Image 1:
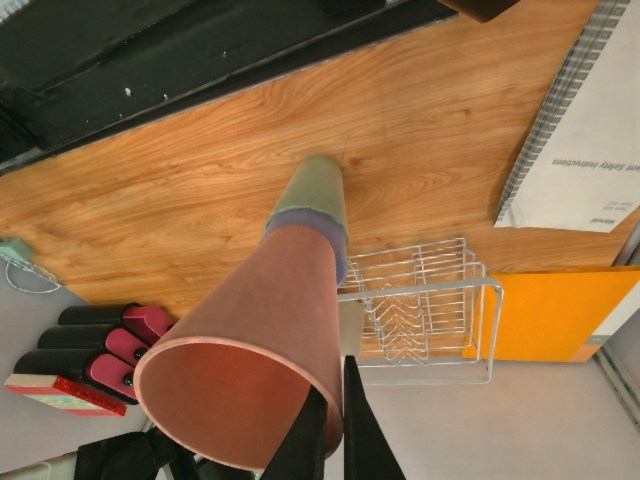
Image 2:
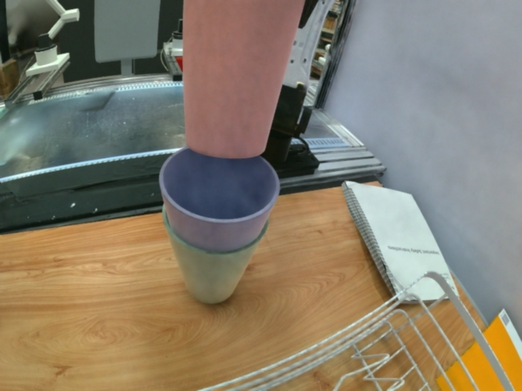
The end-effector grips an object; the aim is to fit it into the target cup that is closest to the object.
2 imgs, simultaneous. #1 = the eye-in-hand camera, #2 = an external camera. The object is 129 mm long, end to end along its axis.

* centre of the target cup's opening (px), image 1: (299, 268)
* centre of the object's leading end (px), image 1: (298, 257)
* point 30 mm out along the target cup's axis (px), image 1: (294, 295)
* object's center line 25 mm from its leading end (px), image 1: (292, 274)
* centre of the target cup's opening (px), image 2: (220, 175)
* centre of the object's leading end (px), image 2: (225, 146)
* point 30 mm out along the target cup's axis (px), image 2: (224, 139)
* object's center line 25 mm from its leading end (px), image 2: (228, 114)
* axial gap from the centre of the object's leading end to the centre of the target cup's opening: 9 mm
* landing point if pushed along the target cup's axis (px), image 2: (224, 155)
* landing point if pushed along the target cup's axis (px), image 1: (300, 249)
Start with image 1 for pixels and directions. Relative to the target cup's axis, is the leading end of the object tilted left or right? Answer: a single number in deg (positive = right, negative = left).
5
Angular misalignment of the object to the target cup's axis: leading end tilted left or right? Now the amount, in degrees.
5° right
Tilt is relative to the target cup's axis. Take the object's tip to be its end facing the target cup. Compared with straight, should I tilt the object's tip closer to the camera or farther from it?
Closer to the camera.
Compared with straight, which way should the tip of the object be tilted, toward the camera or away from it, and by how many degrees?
Toward the camera, 16°
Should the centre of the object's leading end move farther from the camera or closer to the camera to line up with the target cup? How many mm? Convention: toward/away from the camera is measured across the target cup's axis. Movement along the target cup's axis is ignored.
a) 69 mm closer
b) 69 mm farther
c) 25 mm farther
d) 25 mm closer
c
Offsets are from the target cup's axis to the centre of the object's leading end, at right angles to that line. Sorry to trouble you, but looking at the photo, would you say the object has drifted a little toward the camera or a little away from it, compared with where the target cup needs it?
toward
